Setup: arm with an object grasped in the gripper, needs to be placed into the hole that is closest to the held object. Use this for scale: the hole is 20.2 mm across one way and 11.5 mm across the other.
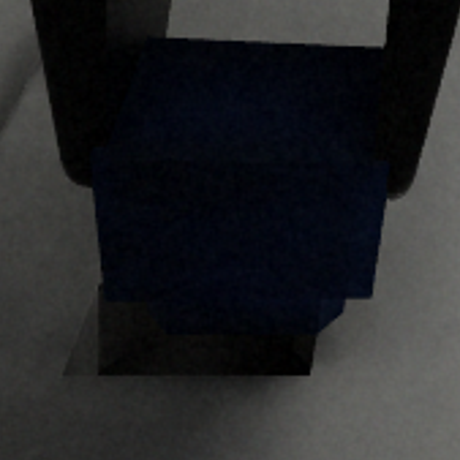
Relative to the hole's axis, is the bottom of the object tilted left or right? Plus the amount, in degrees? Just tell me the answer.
right, 1°
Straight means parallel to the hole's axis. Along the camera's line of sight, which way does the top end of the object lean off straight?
Toward the camera
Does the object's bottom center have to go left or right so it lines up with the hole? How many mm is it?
left, 3.8 mm
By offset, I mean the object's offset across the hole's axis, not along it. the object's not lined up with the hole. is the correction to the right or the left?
to the left
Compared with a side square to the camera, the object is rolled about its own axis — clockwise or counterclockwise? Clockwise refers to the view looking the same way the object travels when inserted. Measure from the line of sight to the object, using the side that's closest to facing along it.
clockwise
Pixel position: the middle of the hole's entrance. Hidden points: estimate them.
(204, 317)
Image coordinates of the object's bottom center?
(251, 293)
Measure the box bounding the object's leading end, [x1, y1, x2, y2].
[150, 253, 348, 335]
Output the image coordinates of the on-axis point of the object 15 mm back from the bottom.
(254, 187)
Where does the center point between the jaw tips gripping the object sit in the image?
(263, 189)
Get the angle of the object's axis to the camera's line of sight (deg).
32°
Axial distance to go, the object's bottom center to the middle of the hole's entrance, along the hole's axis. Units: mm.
3.3 mm
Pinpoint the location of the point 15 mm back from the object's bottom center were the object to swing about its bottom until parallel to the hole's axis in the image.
(258, 170)
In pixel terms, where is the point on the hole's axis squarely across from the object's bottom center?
(205, 292)
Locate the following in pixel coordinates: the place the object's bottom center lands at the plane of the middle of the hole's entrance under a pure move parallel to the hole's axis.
(249, 318)
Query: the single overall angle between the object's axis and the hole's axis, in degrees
7°
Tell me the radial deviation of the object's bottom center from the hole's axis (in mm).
3.9 mm
